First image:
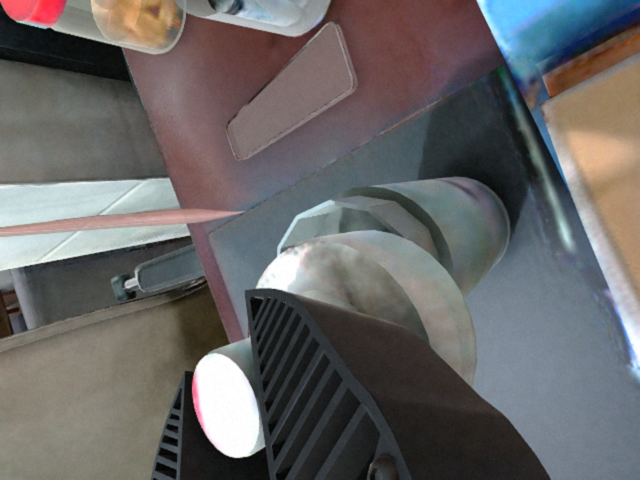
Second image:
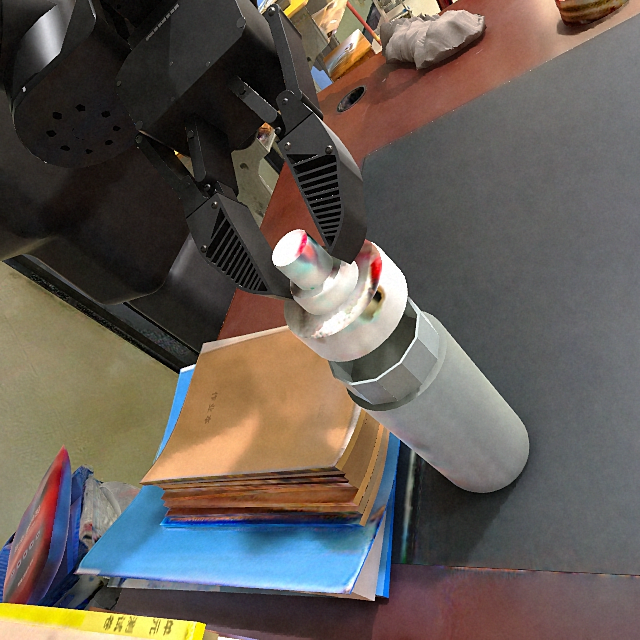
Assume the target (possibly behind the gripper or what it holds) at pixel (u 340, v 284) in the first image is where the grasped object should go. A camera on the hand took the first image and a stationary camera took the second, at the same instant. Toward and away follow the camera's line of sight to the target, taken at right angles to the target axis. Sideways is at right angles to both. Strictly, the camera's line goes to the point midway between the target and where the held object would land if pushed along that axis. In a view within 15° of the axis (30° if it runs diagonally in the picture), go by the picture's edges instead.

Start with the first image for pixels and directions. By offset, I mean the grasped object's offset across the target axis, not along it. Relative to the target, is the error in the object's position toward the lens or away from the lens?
Toward the lens
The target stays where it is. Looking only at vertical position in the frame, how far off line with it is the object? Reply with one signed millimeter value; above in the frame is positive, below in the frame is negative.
-17.6 mm
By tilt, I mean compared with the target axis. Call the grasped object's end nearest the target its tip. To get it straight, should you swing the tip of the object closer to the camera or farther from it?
farther
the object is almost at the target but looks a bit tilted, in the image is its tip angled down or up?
its tip is angled down.
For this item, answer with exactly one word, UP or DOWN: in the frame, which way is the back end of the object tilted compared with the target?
UP
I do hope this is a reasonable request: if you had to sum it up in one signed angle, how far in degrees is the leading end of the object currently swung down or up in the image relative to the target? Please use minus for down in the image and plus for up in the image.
-7°
